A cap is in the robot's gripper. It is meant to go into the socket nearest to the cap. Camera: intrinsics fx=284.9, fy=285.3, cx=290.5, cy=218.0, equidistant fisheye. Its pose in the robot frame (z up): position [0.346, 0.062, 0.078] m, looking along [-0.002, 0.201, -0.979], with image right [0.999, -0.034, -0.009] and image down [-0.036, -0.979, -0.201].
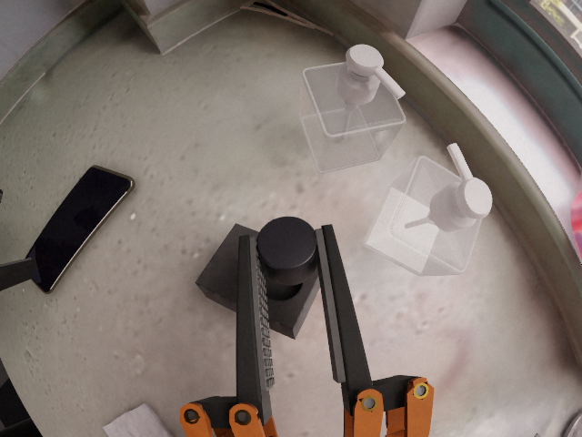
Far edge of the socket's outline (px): (277, 260)
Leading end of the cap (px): (289, 260)
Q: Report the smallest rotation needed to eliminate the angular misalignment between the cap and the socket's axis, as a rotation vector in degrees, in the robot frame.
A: [-4, 0, 0]
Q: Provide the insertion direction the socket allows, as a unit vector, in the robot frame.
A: [0.04, -0.45, -0.89]
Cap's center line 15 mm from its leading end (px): (287, 244)
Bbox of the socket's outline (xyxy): [258, 260, 303, 300]
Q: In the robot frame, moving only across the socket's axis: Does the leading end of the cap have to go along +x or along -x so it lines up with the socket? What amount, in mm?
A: -x, 8 mm
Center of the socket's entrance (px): (280, 280)
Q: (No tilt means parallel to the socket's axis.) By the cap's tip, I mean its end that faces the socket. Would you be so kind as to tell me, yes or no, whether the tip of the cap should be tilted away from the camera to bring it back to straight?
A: No
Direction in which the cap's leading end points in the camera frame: [0.06, 0.56, 0.83]
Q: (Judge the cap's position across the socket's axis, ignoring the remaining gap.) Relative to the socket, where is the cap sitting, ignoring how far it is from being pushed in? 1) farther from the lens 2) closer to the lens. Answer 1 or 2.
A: 2
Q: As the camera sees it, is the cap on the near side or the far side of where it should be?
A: the near side
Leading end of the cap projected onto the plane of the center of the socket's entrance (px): (294, 290)
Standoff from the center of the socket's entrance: 36 mm
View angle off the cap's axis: 26°
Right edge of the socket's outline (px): (302, 275)
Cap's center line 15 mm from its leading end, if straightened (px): (287, 242)
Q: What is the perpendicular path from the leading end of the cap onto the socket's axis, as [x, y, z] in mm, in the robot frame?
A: [-8.0, 6.4, -3.6]
